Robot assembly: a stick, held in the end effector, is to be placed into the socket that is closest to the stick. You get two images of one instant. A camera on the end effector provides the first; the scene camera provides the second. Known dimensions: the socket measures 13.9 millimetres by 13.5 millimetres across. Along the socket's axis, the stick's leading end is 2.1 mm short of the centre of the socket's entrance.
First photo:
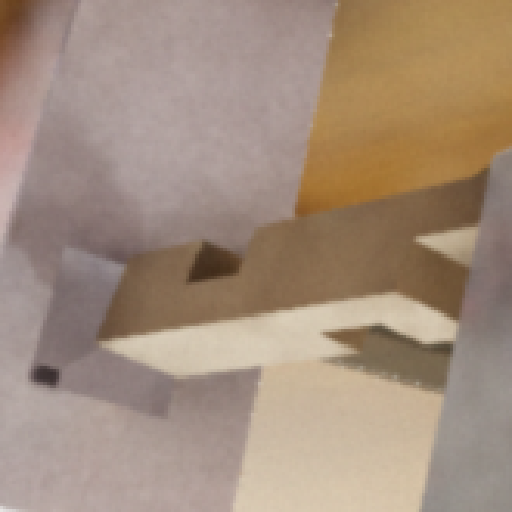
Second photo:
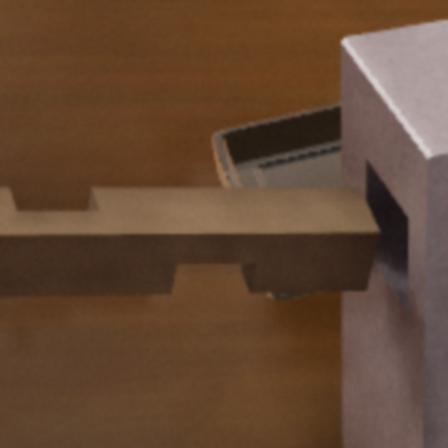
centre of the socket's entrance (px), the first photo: (115, 332)
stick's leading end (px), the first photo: (153, 317)
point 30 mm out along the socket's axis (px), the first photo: (268, 238)
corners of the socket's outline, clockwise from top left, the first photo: (65, 245), (196, 288), (165, 419), (27, 380)
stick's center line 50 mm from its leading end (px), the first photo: (453, 262)
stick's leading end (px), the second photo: (363, 239)
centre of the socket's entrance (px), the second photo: (386, 235)
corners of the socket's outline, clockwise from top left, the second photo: (366, 158), (408, 218), (407, 312), (366, 251)
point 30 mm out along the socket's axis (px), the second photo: (143, 285)
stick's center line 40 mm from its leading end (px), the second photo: (29, 242)
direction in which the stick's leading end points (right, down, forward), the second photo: [0.89, -0.01, 0.46]
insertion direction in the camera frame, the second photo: [0.88, -0.19, 0.43]
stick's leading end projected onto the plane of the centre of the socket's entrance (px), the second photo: (379, 236)
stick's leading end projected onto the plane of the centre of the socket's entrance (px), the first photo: (143, 323)
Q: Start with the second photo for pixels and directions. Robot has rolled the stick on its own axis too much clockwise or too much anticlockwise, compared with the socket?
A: clockwise
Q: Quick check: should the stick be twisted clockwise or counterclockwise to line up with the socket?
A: counterclockwise
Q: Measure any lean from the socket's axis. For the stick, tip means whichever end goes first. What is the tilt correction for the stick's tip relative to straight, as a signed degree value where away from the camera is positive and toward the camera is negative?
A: -2°
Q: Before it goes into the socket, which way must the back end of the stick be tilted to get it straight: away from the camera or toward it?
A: The back end must be tilted 2° away from the camera.
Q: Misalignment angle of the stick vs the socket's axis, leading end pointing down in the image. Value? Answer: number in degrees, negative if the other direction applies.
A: 11
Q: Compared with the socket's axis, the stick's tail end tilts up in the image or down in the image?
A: up
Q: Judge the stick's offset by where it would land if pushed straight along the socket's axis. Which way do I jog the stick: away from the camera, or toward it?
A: toward
